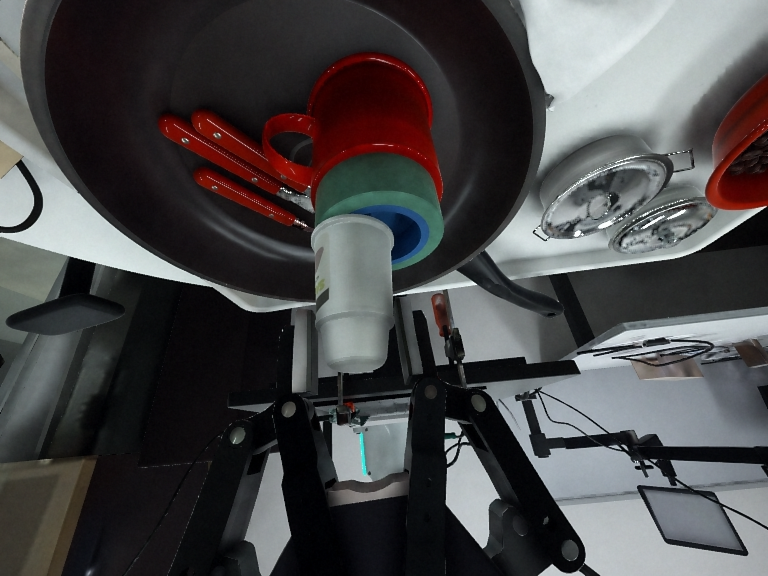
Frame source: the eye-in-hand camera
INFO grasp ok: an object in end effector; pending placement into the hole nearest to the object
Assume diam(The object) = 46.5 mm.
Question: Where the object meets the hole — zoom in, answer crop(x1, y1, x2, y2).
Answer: crop(190, 170, 480, 460)
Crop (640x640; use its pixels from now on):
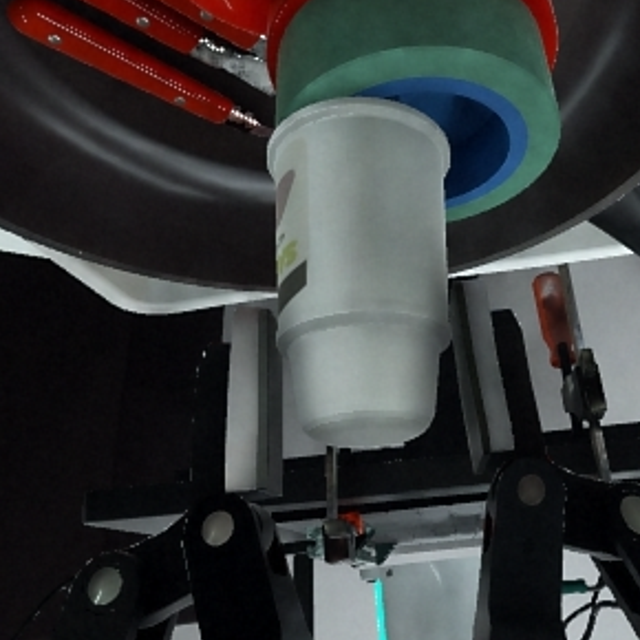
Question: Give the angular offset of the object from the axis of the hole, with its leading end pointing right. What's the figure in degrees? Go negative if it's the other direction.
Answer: 1
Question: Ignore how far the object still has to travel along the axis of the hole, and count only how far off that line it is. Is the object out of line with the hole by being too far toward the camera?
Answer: Yes
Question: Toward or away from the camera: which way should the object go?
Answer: Away from the camera
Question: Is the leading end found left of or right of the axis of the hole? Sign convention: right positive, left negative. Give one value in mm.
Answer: -15.6
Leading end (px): [359, 157]
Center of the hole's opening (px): [419, 155]
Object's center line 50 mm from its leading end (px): [365, 340]
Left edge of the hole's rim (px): [328, 161]
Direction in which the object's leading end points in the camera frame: [-0.07, -0.89, 0.46]
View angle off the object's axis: 53 degrees
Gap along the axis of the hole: 1.1 mm
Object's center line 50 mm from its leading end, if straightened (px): [368, 340]
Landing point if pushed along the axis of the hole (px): [359, 154]
